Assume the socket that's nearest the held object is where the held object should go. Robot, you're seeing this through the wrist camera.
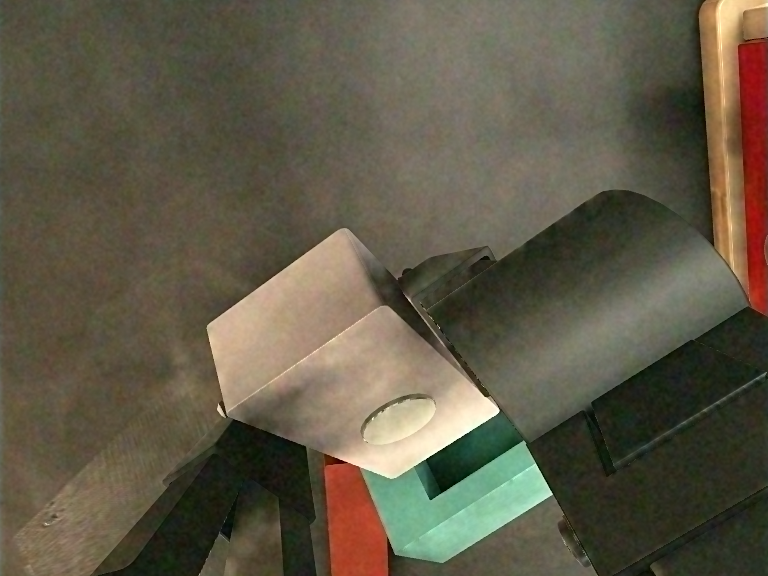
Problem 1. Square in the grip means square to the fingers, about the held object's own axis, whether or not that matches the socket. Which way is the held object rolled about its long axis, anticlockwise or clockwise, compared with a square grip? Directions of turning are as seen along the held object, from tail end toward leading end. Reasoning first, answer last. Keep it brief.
Across its leading end, its midline runs from [379, 446] to [482, 380]
Square in the fingers, that would run from [379, 448] to [481, 378]
So it's rolled about 2° clockwise
Final answer: Clockwise
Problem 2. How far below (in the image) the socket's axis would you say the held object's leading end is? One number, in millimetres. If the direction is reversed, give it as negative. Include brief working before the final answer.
Leading end at [429, 413], socket at [462, 437]
Gap along the axis ≈ 22.1 mm
Pushed straight in, it lands at [457, 433]
Its miss has a component of 5.0 px toward the top of the picture
Scale that way ≈ 3.25 px/mm
Offset = 5.0 / 3.25 = 1.5 mm
Final answer: -1.5
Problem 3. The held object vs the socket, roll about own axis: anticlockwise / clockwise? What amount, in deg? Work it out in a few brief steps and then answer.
Across its leading end, its midline runs from [379, 446] to [482, 380]
Matched to the socket, that would run from [379, 447] to [481, 378]
So it's rolled about 1° clockwise
Final answer: 1 deg clockwise
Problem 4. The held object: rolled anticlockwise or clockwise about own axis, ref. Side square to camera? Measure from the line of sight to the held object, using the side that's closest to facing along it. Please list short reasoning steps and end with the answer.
Across its leading end, its midline runs from [379, 446] to [482, 380]
Square to the camera, that would run from [395, 468] to [463, 361]
So it's rolled about 27° clockwise
Final answer: Clockwise
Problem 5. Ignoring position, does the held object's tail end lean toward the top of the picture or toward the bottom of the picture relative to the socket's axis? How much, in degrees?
1 deg down
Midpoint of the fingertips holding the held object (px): [351, 347]
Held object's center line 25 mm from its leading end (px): [390, 387]
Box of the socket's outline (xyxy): [400, 378, 530, 500]
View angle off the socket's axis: 23 deg
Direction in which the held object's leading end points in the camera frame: [0.45, 0.44, 0.78]
